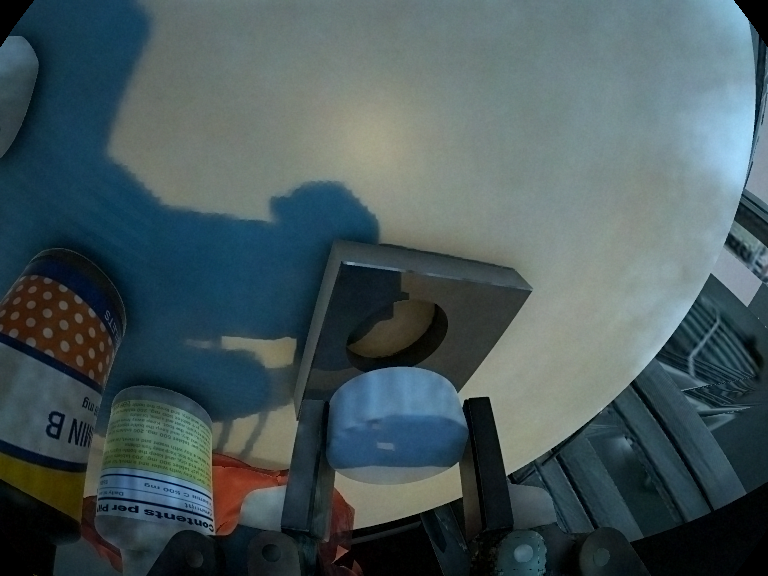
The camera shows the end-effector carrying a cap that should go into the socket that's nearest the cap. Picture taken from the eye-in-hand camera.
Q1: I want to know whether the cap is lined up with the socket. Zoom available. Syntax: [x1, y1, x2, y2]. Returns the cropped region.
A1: [210, 190, 540, 520]
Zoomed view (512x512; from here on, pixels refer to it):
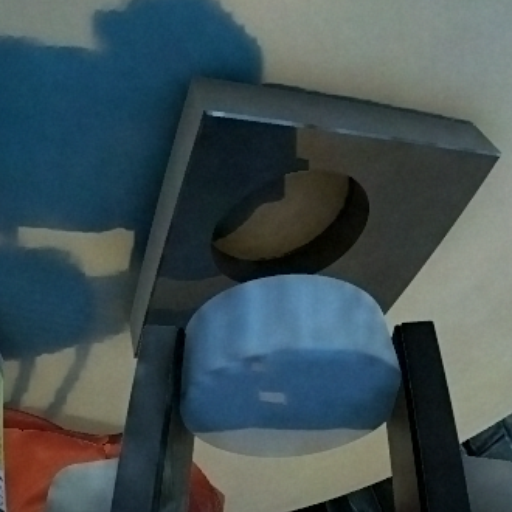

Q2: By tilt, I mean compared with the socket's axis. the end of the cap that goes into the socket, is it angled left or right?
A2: right

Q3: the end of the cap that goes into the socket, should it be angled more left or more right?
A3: left

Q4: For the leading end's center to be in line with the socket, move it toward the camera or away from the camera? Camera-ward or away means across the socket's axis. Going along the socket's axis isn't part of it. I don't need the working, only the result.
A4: Away

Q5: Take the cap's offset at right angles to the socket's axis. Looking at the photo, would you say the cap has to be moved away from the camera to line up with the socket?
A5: Yes

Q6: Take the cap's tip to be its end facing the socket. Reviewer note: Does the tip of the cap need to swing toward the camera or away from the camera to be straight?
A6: The tip needs to swing 12° toward the camera.
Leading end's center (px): (285, 345)
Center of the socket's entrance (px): (292, 234)
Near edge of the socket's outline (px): (274, 178)
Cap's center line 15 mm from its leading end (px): (294, 411)
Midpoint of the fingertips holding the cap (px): (290, 350)
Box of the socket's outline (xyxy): [210, 170, 369, 286]
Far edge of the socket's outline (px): (307, 277)
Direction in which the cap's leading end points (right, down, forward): [-0.08, -0.50, 0.86]
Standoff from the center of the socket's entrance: 30 mm
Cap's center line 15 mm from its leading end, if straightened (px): (311, 413)
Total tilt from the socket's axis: 15°
